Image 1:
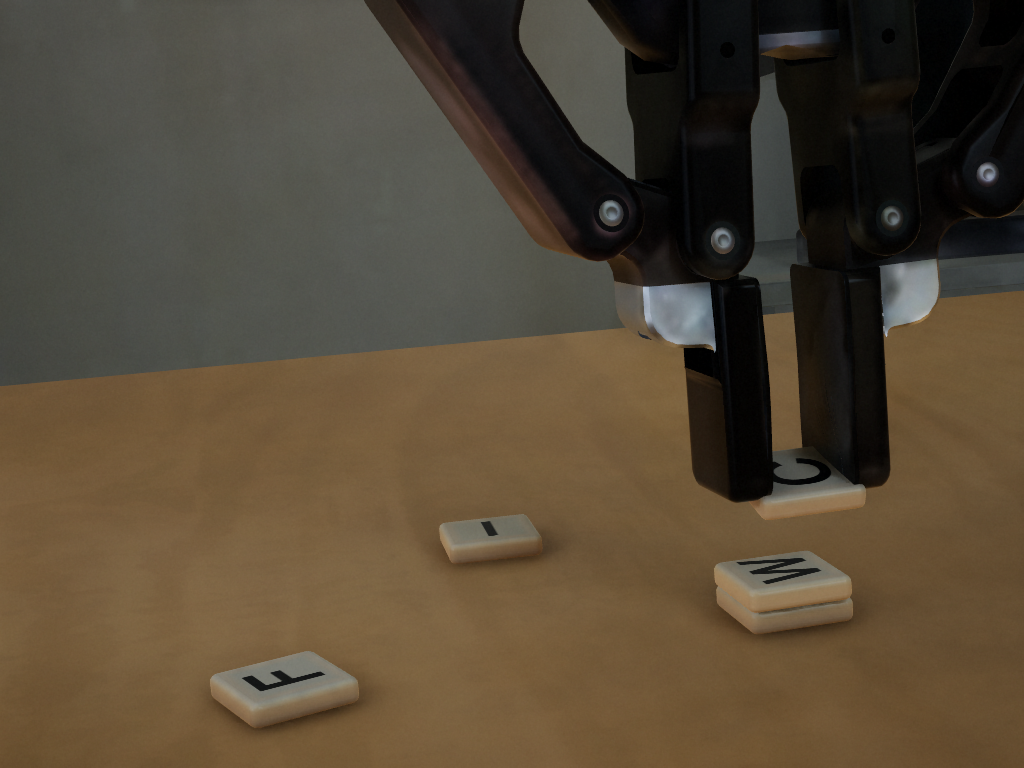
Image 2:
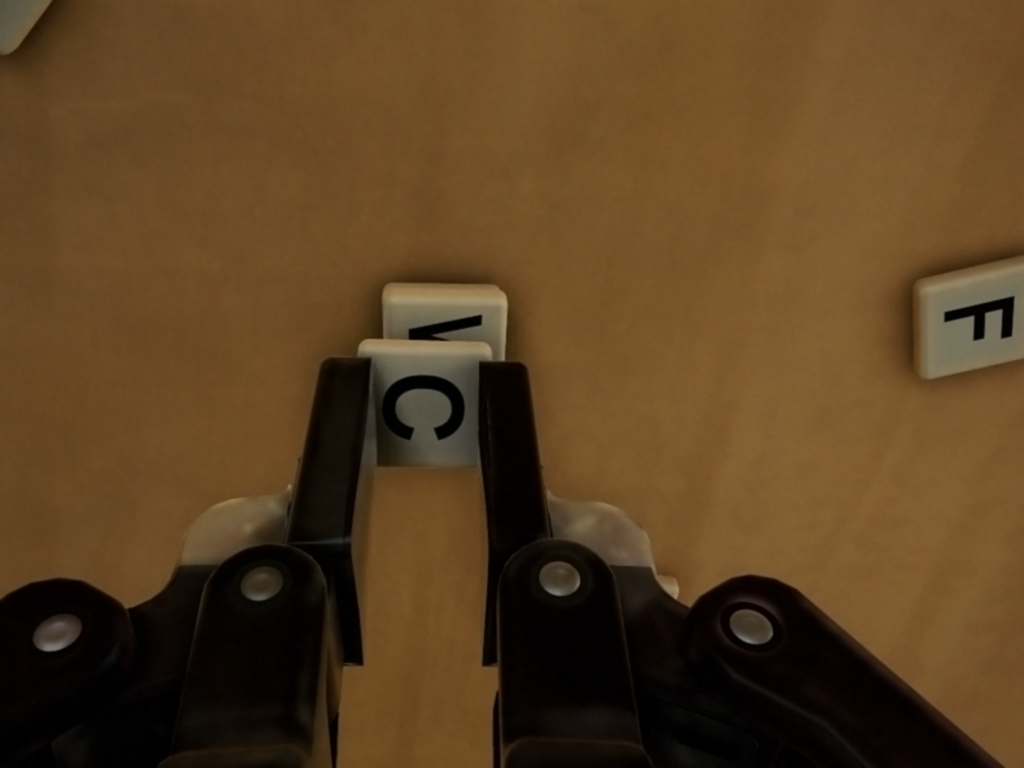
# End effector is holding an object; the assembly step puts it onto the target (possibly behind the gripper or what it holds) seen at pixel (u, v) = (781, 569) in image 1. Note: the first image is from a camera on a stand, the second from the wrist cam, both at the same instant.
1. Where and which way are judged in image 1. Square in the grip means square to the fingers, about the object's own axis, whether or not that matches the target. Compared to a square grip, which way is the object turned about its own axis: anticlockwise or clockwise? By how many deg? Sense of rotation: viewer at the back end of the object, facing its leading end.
1 degree clockwise
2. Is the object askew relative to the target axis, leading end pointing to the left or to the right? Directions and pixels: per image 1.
Left
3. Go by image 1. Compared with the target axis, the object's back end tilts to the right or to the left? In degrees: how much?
4 degrees right
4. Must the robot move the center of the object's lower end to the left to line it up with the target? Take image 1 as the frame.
Yes
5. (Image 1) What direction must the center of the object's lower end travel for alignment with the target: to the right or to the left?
Left
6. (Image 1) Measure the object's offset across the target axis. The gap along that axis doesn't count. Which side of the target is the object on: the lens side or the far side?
the far side
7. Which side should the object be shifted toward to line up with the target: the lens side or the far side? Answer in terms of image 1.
the lens side
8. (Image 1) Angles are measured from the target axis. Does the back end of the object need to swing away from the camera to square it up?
Yes
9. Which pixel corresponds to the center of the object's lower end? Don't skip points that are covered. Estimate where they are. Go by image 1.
(794, 492)
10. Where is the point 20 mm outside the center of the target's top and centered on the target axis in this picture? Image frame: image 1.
(776, 457)
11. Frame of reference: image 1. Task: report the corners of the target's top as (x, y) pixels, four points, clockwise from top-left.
(711, 562), (810, 548), (854, 576), (750, 591)
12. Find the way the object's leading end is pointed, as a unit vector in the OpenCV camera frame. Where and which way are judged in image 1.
[0.02, 0.92, 0.39]
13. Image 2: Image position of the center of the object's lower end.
(424, 399)
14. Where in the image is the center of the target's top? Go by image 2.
(445, 351)
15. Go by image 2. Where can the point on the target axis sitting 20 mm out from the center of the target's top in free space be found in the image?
(445, 427)
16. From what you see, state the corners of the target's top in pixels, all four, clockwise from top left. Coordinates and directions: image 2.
(384, 297), (508, 300), (502, 401), (386, 400)
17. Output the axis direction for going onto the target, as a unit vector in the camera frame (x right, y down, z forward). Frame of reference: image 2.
[-0.05, -0.56, 0.83]
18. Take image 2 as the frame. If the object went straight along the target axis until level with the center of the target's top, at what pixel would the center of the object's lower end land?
(426, 350)
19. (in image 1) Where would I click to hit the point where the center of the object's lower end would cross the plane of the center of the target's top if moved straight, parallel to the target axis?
(797, 567)
